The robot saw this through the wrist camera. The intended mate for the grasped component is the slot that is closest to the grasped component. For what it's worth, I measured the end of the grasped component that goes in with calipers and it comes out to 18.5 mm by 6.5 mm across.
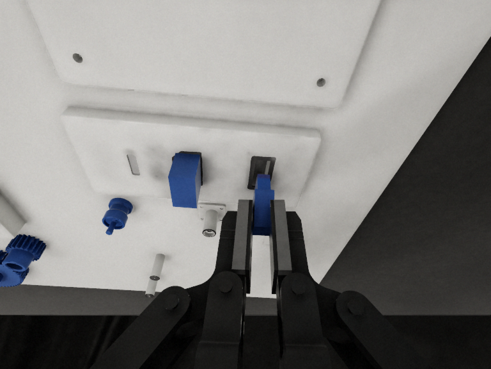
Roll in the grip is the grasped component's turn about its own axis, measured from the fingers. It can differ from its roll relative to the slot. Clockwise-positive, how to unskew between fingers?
-6°

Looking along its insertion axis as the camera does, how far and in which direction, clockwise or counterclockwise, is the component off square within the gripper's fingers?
It's 6° clockwise off square in the fingers.

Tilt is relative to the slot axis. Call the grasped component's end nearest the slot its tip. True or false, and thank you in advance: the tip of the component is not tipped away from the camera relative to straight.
True

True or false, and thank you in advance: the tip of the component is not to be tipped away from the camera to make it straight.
False

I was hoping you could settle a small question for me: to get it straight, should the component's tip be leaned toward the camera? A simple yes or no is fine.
No

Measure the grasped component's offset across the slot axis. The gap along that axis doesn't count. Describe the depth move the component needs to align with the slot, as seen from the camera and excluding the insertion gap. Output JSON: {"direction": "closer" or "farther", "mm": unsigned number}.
{"direction": "closer", "mm": 6}

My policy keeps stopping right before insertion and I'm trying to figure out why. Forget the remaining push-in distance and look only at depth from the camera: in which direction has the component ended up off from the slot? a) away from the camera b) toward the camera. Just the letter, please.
a
